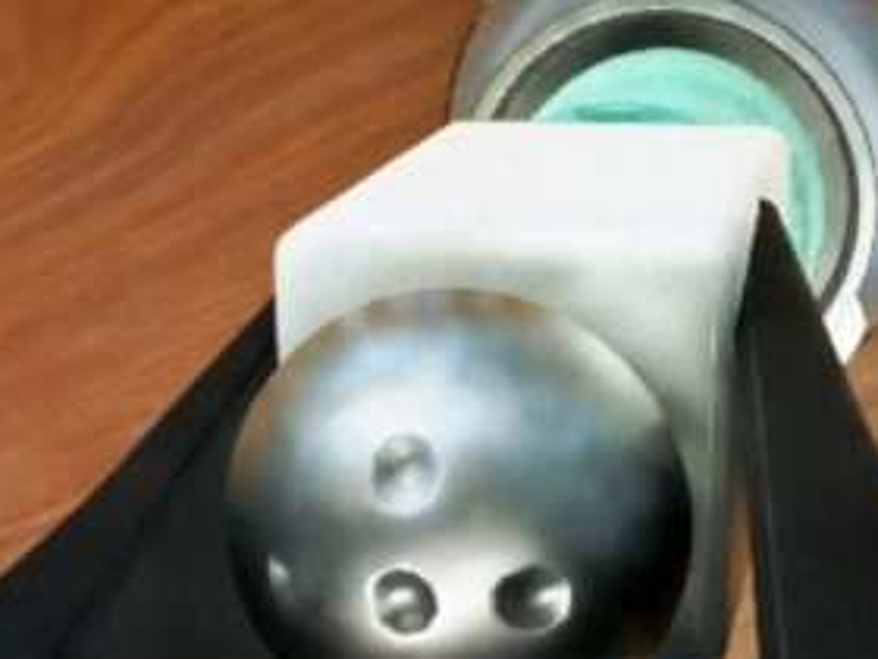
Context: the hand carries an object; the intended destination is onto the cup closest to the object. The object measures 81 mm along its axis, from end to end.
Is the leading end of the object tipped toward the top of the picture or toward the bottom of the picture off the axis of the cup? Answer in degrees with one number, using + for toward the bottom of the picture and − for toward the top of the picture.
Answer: -1
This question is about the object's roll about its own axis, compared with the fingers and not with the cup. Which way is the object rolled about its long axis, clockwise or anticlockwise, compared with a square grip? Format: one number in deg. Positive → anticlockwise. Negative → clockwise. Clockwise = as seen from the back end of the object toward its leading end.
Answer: -8
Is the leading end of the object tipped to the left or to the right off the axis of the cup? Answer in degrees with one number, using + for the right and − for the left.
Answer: +1
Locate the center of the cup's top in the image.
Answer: (615, 283)
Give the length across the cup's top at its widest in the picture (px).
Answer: 355 px
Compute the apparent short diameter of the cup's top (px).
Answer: 346 px
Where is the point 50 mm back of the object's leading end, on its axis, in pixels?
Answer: (521, 427)
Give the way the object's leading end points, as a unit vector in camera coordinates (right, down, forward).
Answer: [0.05, -0.19, 0.98]
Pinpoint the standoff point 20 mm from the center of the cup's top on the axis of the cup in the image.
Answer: (591, 319)
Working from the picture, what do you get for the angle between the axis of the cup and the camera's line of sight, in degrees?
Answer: 12°
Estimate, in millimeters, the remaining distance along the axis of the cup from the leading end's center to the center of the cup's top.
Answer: Unclear when looking along the axis: roughly 0 to 11 mm. A side view would settle it.
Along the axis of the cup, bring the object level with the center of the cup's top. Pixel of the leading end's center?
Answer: (619, 284)
